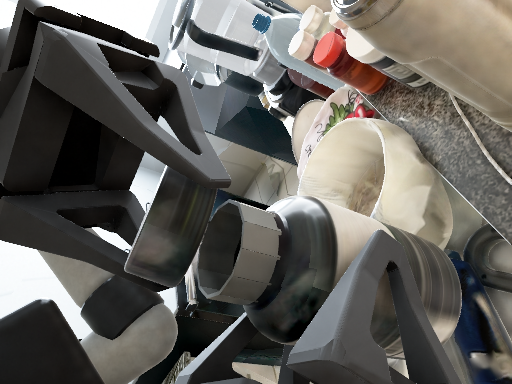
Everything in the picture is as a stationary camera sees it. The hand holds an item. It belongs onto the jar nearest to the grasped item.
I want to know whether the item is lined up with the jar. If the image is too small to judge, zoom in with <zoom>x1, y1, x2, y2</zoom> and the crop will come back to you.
<zoom>90, 110, 290, 310</zoom>
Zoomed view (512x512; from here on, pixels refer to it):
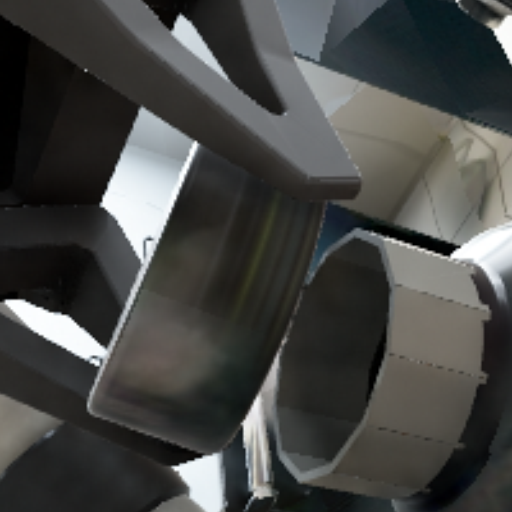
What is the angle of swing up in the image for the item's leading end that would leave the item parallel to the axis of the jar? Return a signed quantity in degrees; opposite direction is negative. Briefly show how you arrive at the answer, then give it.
Leading end at (269, 312)
20 mm back along its center line: (146, 266)
If it were straight, that would be at (145, 280)
The difference has a component of 14.7 px up in the image
At about 6.74 px/mm, that's 14.7 / 6.74 = 2.2 mm
Its tail end leans asin(2.2 / 20) = 6° that way, so its leading end points down in the image
=> 6
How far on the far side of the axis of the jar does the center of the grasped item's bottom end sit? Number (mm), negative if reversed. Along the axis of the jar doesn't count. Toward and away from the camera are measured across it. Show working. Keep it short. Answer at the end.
Leading end at (269, 312), jar at (327, 351)
Gap along the axis ≈ 10.6 mm
Pushed straight on, it lands at (330, 328)
Its miss has a component of 3.4 px away from the camera
Scale that way ≈ 2.48 px/mm
Offset = 3.4 / 2.48 = 1.4 mm
=> 1.4
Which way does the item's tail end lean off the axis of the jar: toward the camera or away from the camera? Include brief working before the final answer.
If it were straight, the item would be seen about 70° from end-on
It's seen about 82° from end-on
Its tail end leans 82 - 70 = 12° away from the camera, so its leading end points toward the camera
=> away
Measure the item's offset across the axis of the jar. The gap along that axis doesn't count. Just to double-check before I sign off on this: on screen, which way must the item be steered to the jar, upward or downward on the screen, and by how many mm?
Downward, 3.8 mm
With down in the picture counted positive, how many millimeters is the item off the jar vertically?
-3.8 mm
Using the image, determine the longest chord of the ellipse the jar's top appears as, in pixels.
258 px
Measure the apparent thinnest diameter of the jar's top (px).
102 px
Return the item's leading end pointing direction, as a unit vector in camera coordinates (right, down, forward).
[0.89, 0.38, 0.24]
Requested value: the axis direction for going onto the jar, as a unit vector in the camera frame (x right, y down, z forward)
[0.85, 0.28, 0.45]
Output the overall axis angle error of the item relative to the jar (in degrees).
13°
